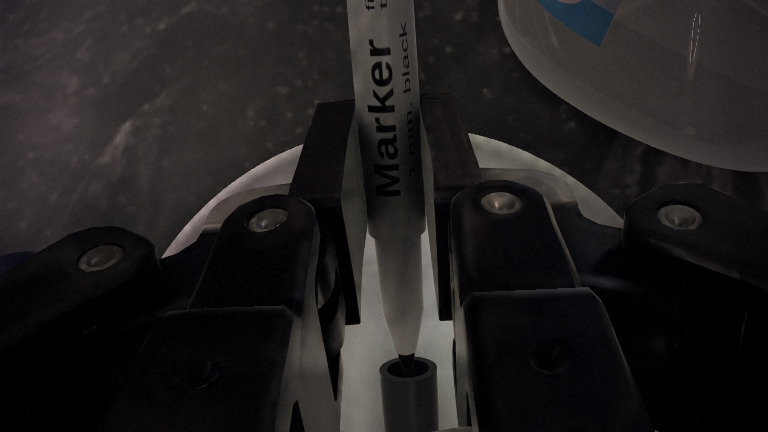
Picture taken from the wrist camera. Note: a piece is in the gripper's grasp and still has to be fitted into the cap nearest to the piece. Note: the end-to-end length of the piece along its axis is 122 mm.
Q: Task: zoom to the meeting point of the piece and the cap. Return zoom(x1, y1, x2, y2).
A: zoom(320, 170, 580, 430)
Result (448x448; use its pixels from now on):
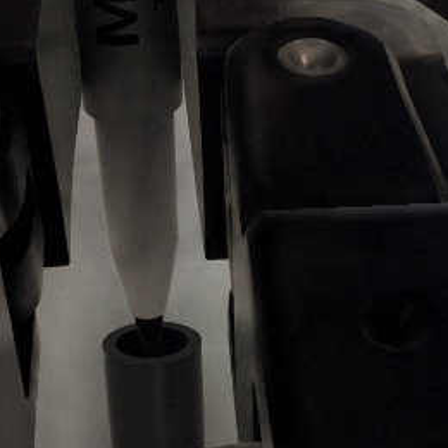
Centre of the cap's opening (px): [151, 342]
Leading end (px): [151, 353]
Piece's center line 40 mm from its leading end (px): [129, 58]
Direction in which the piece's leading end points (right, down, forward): [0.07, 0.88, 0.46]
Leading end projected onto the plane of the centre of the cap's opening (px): [153, 376]
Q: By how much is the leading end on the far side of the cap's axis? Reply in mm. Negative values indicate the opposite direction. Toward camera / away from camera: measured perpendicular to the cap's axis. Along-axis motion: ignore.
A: -9.7
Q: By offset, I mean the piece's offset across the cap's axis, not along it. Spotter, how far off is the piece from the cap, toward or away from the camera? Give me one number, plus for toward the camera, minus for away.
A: +9.7 mm
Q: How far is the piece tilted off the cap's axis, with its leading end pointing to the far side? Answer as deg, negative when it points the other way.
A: 15
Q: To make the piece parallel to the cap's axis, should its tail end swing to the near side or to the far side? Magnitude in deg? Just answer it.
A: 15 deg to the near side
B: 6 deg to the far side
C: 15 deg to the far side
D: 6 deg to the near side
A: C
